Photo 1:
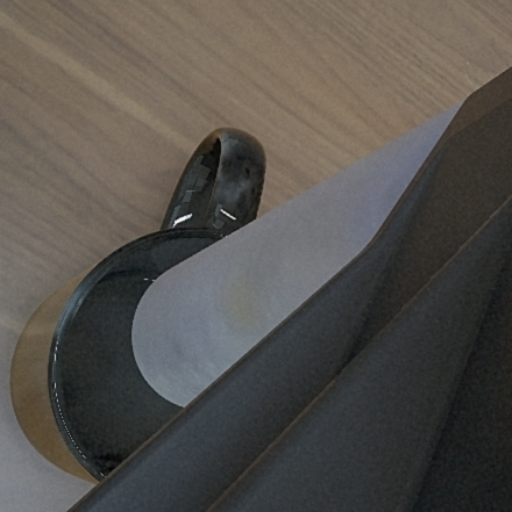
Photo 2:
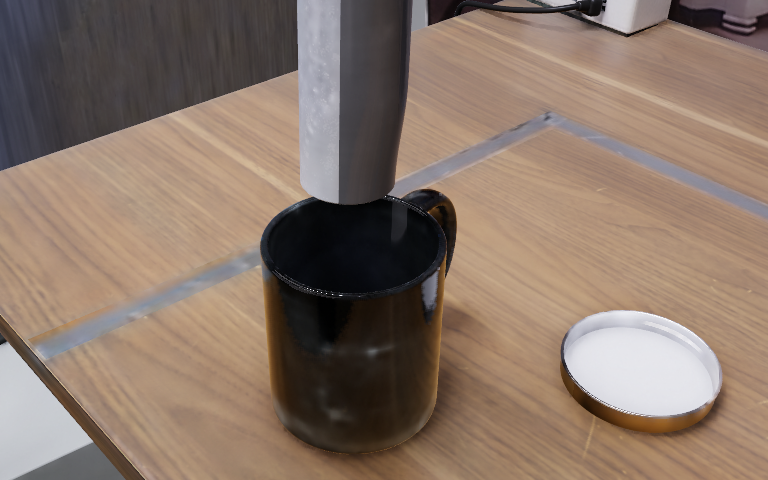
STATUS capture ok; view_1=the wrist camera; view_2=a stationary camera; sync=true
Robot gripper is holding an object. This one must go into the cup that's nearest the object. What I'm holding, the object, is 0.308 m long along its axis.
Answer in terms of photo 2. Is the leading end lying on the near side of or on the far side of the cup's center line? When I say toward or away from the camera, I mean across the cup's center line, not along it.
Far side
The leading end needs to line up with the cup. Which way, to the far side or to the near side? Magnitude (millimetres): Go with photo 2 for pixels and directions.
Near side, 9.0 mm
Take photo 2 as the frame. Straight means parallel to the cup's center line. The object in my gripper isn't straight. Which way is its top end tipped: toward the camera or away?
Away from the camera.
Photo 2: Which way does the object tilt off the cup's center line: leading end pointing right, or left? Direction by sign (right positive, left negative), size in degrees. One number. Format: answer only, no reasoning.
-1
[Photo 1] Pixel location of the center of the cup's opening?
(199, 361)
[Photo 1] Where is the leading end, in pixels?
(208, 333)
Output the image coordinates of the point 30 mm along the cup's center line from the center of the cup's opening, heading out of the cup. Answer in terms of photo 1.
(229, 357)
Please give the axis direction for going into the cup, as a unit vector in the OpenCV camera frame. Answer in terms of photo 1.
[-0.54, 0.22, 0.81]
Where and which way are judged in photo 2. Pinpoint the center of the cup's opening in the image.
(353, 239)
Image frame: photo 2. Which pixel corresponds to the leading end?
(347, 181)
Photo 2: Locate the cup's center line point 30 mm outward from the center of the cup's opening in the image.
(353, 186)
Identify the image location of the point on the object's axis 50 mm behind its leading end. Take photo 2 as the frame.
(349, 85)
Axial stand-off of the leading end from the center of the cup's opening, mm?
27.3 mm
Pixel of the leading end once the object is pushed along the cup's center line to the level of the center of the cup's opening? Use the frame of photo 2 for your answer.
(348, 228)
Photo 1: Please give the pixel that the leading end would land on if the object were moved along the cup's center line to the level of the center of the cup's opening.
(183, 338)
